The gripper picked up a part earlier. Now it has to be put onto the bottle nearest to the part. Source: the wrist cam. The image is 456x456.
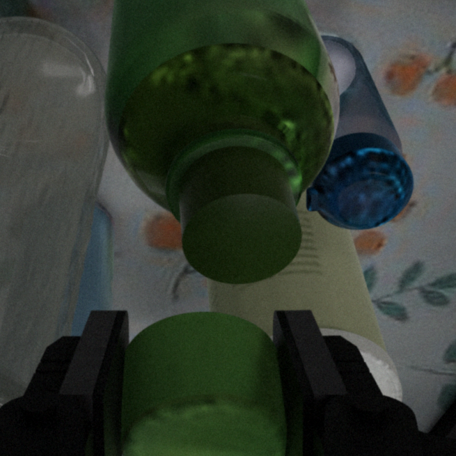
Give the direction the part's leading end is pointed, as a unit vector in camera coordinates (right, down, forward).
[-0.03, -0.56, 0.83]

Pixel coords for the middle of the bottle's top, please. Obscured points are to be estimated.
[241, 241]

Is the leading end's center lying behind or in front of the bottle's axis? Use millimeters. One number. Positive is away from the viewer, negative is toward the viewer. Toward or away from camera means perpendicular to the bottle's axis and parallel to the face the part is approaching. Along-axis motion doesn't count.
2.7

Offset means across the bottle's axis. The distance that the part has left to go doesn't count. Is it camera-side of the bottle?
No.

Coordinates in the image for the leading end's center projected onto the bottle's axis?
[257, 347]

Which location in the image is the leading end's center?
[200, 363]

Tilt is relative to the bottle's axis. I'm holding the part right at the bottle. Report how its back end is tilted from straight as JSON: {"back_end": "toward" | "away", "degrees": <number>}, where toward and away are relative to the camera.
{"back_end": "away", "degrees": 2}

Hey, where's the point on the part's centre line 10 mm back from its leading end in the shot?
[202, 410]

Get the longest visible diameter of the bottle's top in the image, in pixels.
120

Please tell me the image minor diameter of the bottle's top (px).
89

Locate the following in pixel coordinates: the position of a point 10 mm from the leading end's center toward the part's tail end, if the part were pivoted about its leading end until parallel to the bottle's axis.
[203, 409]

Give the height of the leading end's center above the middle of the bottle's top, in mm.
29.0

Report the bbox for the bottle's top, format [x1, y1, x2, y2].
[181, 194, 301, 284]

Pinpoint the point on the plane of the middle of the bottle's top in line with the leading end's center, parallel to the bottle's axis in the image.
[192, 255]
